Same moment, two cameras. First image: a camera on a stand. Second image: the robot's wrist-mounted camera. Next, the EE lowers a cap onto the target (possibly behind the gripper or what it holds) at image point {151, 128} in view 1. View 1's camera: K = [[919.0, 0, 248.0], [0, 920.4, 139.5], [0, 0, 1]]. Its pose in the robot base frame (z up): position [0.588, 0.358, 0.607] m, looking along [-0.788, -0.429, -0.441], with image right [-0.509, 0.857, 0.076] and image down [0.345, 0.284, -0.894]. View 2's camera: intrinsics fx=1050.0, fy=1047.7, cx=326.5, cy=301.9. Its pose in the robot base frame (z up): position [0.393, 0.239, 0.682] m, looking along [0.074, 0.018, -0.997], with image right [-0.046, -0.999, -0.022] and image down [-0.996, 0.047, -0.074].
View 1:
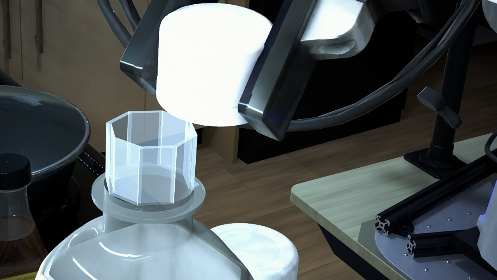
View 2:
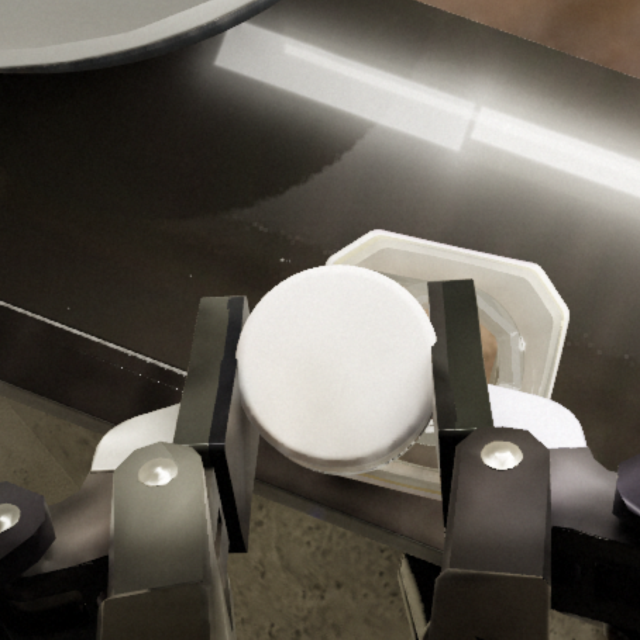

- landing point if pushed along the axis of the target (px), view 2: (345, 379)
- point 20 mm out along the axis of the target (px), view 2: (463, 360)
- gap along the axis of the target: 14.6 mm
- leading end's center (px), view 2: (344, 379)
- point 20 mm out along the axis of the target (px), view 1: (153, 62)
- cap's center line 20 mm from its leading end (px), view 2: (336, 367)
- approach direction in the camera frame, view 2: [0.02, 0.07, 1.00]
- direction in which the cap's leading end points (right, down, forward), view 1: [-0.08, 0.84, 0.53]
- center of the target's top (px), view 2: (451, 362)
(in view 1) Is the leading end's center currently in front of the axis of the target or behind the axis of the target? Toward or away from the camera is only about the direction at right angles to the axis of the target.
in front
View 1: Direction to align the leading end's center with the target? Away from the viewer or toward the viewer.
away
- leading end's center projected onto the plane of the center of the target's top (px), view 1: (211, 145)
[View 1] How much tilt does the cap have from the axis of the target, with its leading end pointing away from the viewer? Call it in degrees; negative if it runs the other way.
+6
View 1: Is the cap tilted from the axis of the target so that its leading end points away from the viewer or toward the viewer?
away
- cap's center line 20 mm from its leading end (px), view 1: (219, 29)
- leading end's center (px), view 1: (215, 96)
